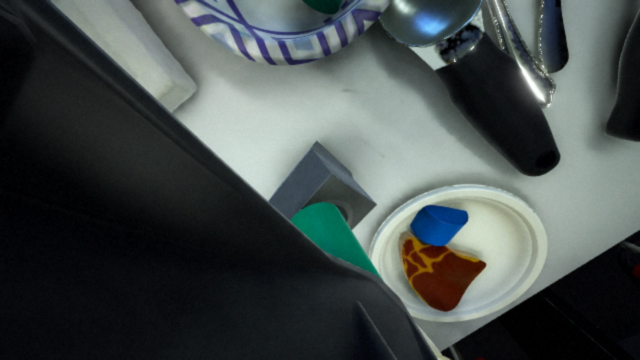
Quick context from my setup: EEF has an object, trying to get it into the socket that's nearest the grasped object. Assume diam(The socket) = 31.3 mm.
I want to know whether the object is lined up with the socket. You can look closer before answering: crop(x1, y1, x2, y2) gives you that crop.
crop(240, 130, 380, 270)
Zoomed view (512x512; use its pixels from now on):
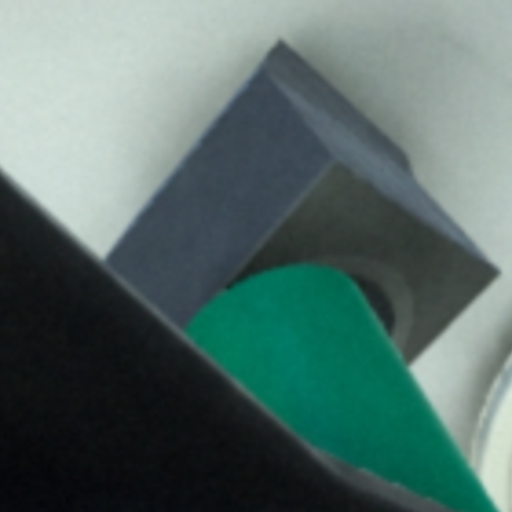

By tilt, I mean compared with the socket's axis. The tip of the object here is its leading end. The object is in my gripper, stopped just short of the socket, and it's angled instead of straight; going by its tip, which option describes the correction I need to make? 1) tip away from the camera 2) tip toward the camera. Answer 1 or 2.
1

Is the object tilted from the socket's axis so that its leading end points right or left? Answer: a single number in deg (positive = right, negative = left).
0

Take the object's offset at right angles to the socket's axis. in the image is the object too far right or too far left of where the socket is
too far left

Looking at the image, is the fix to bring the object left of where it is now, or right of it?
The fix is to bring it right.

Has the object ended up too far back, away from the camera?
No

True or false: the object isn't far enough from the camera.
True
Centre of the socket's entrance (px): (311, 346)
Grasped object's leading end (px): (270, 337)
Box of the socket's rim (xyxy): [222, 273, 394, 411]
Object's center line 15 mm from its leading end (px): (311, 424)
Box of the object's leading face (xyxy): [172, 262, 361, 403]
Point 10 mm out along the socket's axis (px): (334, 390)
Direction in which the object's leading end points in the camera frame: [-0.37, -0.59, 0.71]
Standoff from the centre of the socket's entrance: 8.2 mm
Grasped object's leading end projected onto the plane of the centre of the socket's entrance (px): (254, 300)
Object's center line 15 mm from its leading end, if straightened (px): (307, 418)
